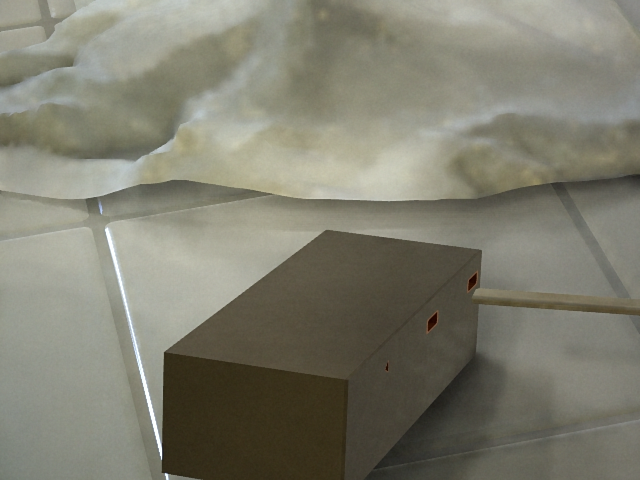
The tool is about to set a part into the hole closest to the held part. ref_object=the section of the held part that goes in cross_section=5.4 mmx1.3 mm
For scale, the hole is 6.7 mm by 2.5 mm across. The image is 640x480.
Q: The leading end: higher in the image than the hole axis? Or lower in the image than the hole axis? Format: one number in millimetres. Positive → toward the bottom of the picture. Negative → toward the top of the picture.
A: -6.3
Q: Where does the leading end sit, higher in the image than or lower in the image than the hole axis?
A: higher
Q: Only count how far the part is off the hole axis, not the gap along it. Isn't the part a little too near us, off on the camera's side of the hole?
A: Yes
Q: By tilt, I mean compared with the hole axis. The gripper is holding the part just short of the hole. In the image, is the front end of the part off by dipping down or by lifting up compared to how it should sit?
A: down
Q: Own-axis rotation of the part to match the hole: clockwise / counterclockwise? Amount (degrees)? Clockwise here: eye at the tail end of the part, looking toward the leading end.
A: 8.2° clockwise
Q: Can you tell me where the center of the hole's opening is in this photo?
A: (432, 321)
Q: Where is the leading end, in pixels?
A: (473, 295)
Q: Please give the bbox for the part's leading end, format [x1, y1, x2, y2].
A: [470, 287, 476, 304]
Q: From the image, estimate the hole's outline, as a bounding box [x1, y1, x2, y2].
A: [427, 311, 437, 332]
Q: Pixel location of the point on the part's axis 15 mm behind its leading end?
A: (549, 300)
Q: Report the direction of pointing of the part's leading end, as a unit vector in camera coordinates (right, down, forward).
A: [-0.96, -0.06, 0.28]
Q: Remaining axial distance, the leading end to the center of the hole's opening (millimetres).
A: 9.6 mm
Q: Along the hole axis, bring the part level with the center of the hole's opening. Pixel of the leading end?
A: (427, 289)
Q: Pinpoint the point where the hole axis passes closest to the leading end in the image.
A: (478, 328)
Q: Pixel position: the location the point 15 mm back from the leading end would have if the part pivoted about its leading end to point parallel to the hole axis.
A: (548, 305)
